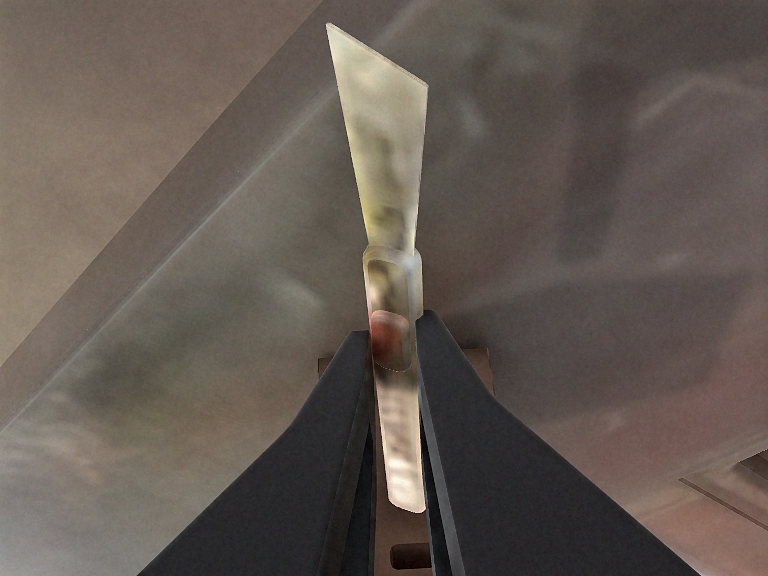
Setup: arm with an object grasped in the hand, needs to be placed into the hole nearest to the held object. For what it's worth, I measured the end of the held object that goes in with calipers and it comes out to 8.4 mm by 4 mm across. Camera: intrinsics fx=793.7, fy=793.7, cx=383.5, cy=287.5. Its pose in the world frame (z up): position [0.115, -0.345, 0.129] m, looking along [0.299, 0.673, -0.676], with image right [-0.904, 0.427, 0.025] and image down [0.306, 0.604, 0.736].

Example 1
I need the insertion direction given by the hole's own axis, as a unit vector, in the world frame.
[0.37, 0.93, 0.00]
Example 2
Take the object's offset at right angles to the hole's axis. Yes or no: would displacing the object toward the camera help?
Yes
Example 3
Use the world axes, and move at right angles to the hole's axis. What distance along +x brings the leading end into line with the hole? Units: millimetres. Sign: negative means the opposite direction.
-0.1
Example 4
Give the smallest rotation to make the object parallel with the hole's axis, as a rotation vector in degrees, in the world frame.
[0, 0, 0]
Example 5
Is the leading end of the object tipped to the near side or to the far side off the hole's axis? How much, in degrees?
0°
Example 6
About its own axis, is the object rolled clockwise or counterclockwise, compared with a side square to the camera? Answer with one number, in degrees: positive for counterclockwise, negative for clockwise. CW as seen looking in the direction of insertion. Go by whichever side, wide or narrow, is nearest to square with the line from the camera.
-24
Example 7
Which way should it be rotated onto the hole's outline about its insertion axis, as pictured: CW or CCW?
CCW
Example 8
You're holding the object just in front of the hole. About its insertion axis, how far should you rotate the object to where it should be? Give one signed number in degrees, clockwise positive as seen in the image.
-23°
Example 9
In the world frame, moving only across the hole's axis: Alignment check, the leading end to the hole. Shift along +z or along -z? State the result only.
+z
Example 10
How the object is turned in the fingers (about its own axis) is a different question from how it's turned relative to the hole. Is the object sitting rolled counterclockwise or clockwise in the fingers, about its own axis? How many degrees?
Clockwise, 22°
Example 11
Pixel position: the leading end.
(409, 503)
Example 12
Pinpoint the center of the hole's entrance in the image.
(413, 555)
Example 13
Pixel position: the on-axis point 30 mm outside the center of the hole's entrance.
(408, 488)
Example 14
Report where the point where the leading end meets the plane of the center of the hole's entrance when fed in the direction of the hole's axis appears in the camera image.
(411, 531)
